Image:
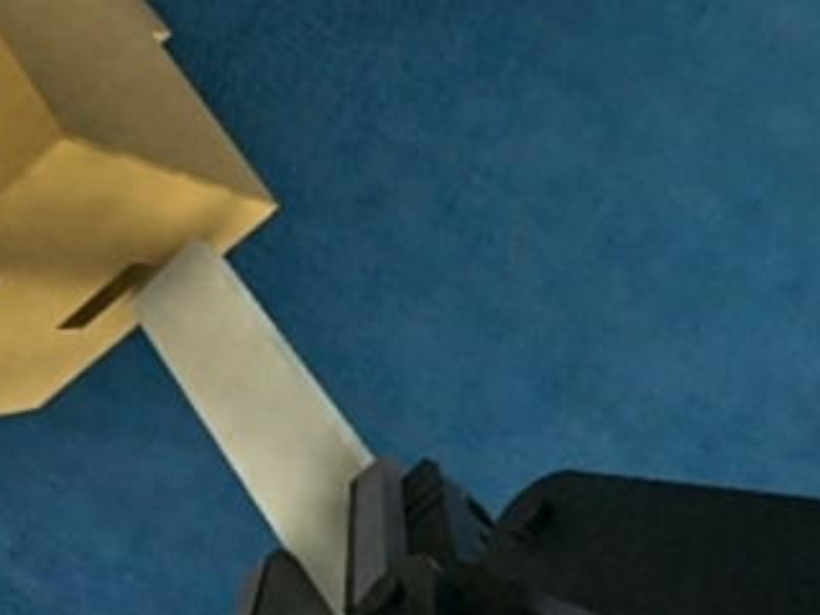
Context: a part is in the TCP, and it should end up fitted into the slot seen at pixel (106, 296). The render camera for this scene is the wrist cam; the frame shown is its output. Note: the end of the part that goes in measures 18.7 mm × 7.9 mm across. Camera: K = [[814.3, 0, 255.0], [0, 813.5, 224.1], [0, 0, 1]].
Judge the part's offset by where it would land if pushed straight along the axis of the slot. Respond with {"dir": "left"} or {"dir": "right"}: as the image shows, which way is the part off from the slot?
{"dir": "right"}

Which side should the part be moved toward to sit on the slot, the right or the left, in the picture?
left

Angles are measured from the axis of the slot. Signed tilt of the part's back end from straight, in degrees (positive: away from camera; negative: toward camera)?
-10°

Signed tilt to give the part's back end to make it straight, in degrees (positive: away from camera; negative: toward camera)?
+10°

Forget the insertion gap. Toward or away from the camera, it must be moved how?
Toward the camera

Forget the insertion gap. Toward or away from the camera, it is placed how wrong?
Too far away from the camera
